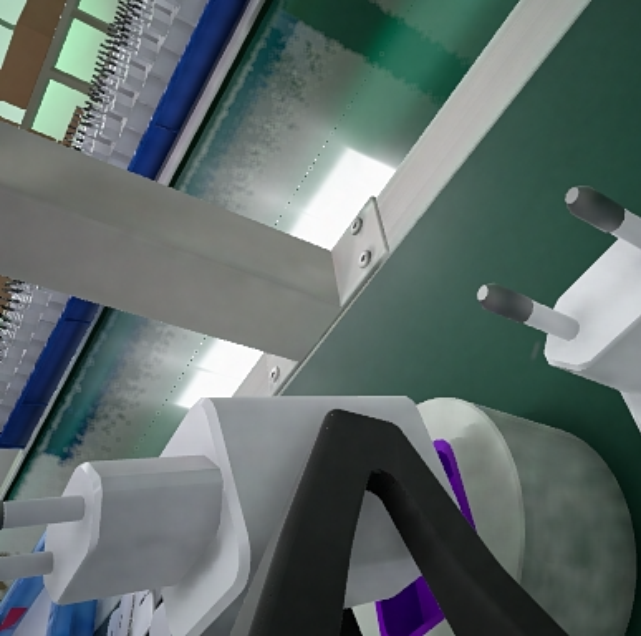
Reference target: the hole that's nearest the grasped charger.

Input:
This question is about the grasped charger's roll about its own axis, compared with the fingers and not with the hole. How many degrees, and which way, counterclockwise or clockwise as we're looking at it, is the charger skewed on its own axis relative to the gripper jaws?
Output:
5 degrees clockwise

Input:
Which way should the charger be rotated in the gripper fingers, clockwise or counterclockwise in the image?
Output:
Counterclockwise

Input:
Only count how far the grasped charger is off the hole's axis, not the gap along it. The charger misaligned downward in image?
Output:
No

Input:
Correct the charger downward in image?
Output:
Yes

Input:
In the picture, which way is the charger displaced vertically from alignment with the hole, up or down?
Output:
Up

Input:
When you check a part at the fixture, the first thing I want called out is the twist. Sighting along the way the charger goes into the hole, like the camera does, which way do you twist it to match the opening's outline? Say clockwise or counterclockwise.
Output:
counterclockwise

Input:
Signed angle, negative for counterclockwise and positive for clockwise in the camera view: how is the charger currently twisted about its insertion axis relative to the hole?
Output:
4°

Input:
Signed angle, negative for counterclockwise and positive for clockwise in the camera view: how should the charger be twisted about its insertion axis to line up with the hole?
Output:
-4°

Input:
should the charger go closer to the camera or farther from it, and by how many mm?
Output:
farther from the camera, 15.7 mm

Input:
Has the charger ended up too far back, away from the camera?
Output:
No

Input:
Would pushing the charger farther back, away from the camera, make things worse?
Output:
No

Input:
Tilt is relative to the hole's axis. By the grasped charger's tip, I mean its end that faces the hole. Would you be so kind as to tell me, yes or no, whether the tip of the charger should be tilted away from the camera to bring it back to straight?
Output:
No

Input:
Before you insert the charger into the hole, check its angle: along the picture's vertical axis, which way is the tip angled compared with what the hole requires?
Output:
Up

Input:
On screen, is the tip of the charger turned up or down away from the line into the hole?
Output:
up
